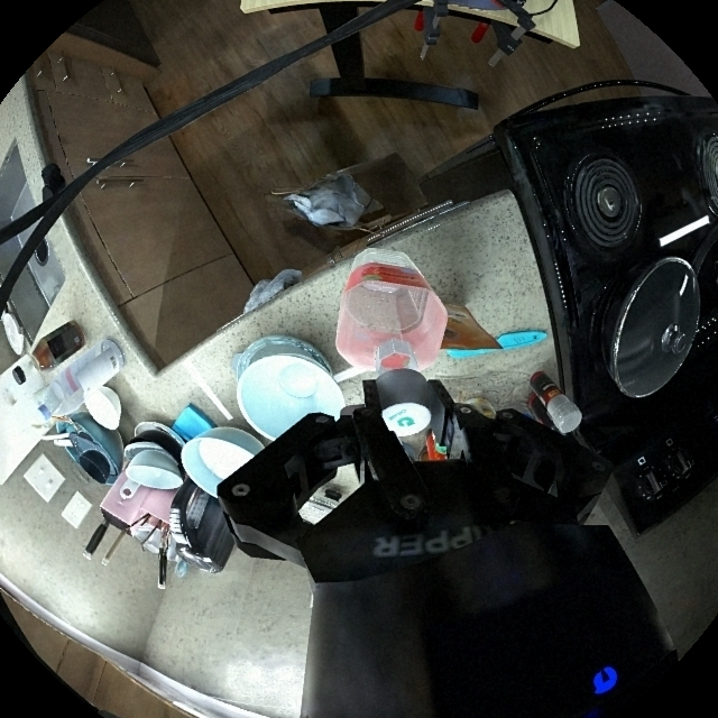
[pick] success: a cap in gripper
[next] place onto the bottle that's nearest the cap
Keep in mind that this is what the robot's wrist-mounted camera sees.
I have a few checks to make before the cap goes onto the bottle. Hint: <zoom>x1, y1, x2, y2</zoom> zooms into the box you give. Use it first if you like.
<zoom>330, 340, 450, 460</zoom>
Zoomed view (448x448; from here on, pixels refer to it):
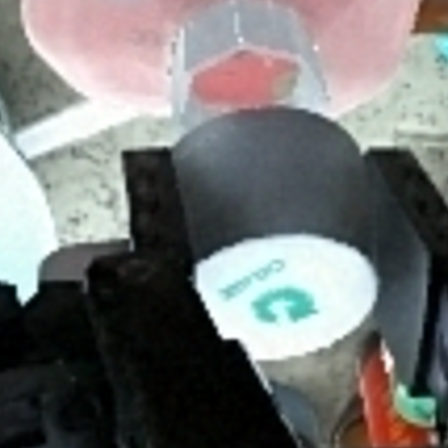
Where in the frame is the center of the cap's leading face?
(260, 182)
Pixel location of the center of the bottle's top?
(250, 113)
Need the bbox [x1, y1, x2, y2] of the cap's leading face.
[154, 105, 365, 250]
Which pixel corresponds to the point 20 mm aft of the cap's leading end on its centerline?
(275, 283)
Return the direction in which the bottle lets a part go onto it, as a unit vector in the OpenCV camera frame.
[0.04, -0.47, 0.88]
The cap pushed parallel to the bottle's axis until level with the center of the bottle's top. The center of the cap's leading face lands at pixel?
(251, 114)
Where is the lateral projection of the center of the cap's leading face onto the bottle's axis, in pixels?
(259, 181)
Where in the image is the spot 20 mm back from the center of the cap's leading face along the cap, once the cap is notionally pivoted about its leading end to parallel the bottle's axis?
(271, 261)
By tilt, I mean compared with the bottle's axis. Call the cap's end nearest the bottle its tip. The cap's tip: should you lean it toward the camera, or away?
away
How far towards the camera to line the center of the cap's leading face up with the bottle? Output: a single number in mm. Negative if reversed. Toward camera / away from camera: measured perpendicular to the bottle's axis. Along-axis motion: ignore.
0
